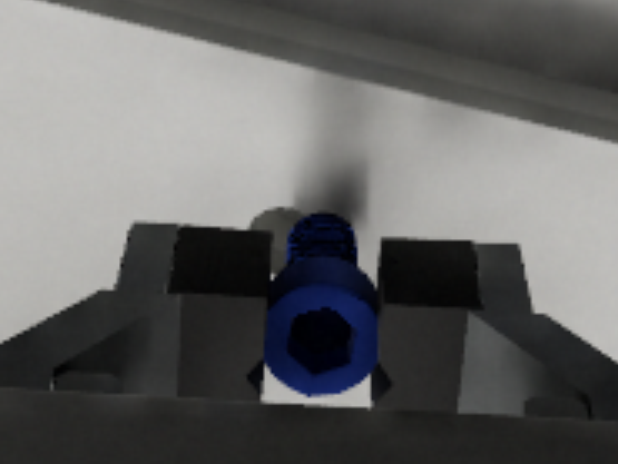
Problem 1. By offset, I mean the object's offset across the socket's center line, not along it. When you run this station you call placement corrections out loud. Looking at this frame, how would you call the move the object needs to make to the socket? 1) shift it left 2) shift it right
1
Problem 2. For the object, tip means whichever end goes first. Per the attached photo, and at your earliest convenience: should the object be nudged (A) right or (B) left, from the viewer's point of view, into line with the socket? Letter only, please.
B
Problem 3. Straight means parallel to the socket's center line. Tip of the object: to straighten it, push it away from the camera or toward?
Toward
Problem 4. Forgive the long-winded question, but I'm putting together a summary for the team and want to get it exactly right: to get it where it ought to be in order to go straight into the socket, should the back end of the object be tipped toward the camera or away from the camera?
Away
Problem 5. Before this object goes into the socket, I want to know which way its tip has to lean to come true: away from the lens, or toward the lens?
Toward the lens
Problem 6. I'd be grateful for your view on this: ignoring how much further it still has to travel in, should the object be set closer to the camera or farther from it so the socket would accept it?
farther
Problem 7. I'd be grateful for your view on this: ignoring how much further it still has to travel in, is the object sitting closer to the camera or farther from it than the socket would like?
closer
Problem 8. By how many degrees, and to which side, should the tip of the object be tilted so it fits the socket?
5° to the right
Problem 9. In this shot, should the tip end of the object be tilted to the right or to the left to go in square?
It should be tilted to the right.
